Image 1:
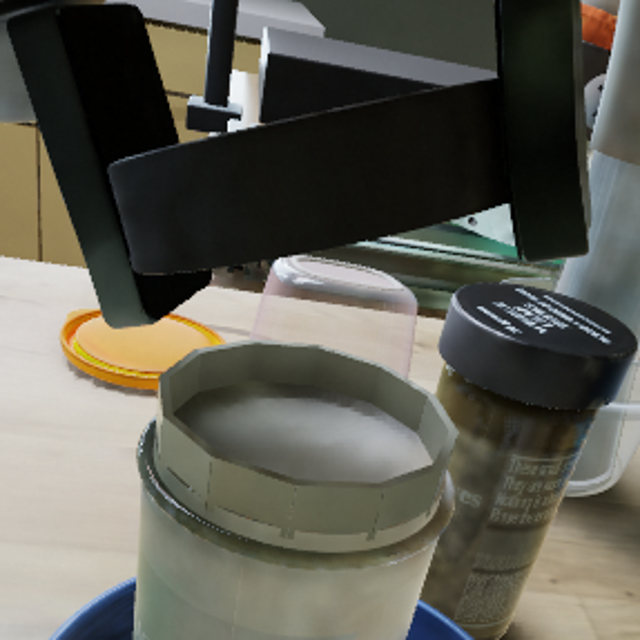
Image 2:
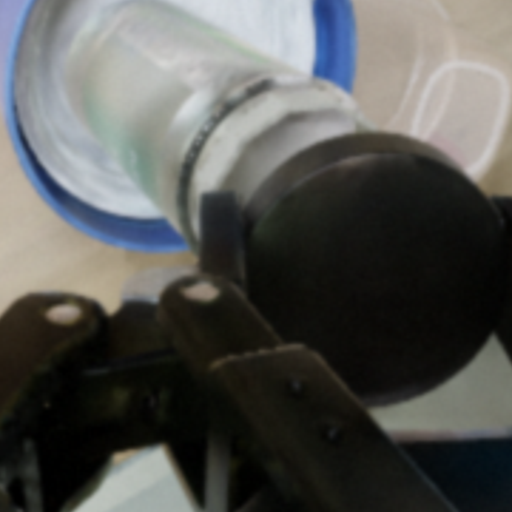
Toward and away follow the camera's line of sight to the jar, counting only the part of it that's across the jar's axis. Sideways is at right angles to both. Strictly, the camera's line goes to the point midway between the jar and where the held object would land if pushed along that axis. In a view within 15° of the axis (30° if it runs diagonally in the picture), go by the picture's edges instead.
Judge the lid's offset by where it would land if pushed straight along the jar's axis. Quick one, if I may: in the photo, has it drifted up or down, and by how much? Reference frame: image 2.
Down, 1.9 mm
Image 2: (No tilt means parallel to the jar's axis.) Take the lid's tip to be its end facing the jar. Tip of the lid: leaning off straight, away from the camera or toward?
Away
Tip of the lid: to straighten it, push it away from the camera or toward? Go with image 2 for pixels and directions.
Toward
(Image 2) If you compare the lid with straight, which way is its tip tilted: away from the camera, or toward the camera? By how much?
Away from the camera, 20.8 degrees
